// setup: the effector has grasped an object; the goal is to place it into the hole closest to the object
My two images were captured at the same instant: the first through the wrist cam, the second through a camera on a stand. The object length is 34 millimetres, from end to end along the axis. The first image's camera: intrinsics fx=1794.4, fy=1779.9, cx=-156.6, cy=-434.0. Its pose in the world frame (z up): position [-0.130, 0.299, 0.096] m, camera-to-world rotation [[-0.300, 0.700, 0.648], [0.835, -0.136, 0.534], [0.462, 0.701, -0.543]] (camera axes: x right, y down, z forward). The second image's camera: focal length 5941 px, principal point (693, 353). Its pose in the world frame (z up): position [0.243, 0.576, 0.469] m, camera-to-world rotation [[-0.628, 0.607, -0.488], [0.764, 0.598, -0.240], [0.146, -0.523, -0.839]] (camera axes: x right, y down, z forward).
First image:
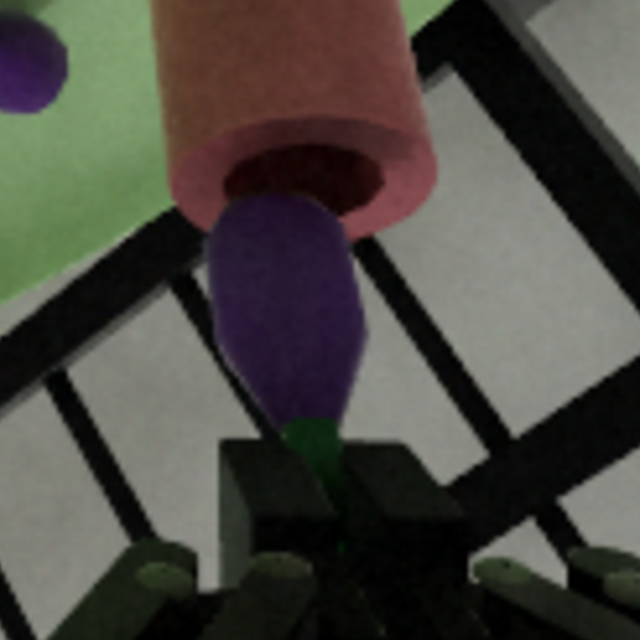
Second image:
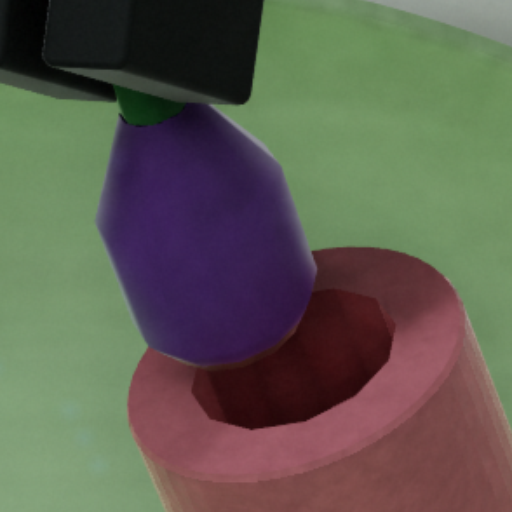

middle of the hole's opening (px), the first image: (302, 184)
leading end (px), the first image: (269, 212)
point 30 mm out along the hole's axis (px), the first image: (351, 471)
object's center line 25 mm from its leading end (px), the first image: (313, 449)
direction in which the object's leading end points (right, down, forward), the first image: [0.01, -0.65, 0.76]
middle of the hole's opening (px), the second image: (293, 358)
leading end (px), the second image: (237, 329)
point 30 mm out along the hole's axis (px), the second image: (174, 67)
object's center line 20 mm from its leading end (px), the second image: (166, 134)
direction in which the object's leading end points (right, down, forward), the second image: [0.24, 0.77, 0.59]
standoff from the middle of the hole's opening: 3 mm
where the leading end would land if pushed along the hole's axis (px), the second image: (249, 359)
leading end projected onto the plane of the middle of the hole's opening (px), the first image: (265, 185)
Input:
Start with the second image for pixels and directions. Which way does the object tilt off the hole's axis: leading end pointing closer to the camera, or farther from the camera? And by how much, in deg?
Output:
0°
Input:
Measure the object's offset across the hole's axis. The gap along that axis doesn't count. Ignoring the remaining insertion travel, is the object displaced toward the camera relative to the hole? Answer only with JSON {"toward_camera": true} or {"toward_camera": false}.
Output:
{"toward_camera": false}
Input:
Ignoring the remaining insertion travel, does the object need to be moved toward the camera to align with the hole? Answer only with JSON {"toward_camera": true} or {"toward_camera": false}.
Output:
{"toward_camera": true}
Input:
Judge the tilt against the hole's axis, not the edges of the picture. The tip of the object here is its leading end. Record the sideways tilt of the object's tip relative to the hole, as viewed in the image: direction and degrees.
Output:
Left, 2°
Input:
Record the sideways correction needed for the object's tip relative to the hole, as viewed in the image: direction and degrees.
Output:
Right, 2°
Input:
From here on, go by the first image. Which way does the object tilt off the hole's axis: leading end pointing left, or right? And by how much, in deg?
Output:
left, 2°
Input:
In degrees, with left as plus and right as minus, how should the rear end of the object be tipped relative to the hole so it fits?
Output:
+2°
